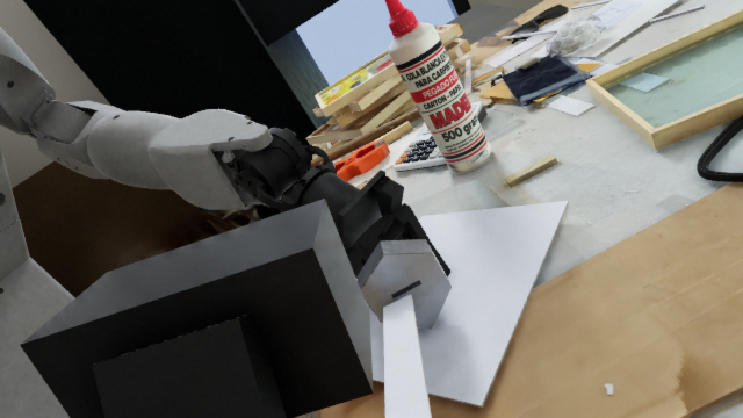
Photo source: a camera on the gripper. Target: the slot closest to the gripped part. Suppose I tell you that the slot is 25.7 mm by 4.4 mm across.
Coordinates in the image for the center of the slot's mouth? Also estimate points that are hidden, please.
[406, 289]
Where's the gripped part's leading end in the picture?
[397, 302]
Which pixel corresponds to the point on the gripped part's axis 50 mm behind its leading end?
[400, 337]
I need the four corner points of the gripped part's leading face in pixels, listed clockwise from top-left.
[383, 307], [410, 293], [412, 296], [384, 309]
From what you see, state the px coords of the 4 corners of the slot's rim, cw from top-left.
[390, 295], [419, 279], [421, 283], [393, 299]
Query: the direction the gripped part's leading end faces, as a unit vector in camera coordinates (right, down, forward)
[0.02, -0.25, 0.97]
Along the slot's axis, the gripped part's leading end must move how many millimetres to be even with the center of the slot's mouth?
13.1 mm
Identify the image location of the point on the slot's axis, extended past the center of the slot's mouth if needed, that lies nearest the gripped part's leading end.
[409, 299]
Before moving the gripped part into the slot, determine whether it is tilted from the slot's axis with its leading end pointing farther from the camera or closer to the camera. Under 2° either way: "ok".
Farther
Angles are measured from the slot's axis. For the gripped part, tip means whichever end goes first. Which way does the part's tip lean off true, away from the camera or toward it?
Away
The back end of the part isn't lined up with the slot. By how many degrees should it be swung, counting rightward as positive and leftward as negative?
+5°
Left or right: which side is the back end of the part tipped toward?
Left
